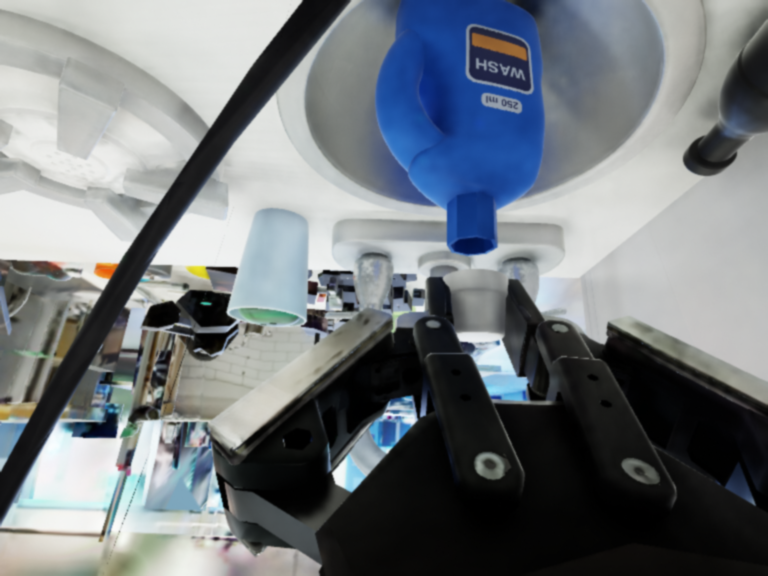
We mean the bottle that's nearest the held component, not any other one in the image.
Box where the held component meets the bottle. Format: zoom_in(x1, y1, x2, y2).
zoom_in(410, 210, 590, 390)
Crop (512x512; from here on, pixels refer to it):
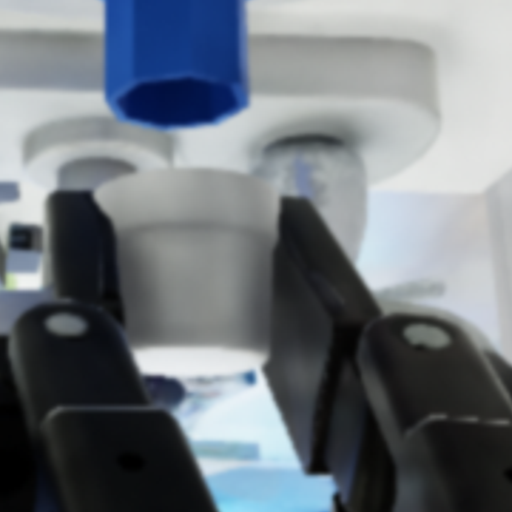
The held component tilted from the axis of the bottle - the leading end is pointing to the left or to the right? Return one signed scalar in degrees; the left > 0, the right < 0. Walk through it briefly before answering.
Leading end at x=183, y=198
20 mm back along its center line: x=185, y=340
If it were straight, that would be at x=186, y=340
The difference has a component of 0.7 px to the left
At about 7.7 px/mm, that's 0.7 / 7.7 = 0.1 mm
Its tail end leans asin(0.1 / 20) = 0° that way
Final answer: 0
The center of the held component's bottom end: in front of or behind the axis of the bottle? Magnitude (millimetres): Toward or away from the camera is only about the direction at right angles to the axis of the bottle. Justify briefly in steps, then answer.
Leading end at x=183, y=198, bottle at x=176, y=103
Gap along the axis ≈ 13.6 mm
Pushed straight on, it lands at x=181, y=108
Its miss has a component of 4.5 px away from the viewer
Scale that way ≈ 2.9 px/mm
Offset = 4.5 / 2.9 = 1.6 mm
Final answer: Behind, 1.6 mm
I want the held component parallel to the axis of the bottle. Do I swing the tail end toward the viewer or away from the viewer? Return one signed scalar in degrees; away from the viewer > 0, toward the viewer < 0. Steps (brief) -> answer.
If it were straight, the held component would be seen about 70° from end-on
It's seen about 71° from end-on
Its tail end leans 71 - 70 = 1° away from the viewer, so its leading end points toward the viewer
Final answer: -1
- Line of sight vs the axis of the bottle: 66°
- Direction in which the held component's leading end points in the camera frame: [0.05, -0.95, 0.31]
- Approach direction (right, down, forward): [0.05, -0.95, 0.32]
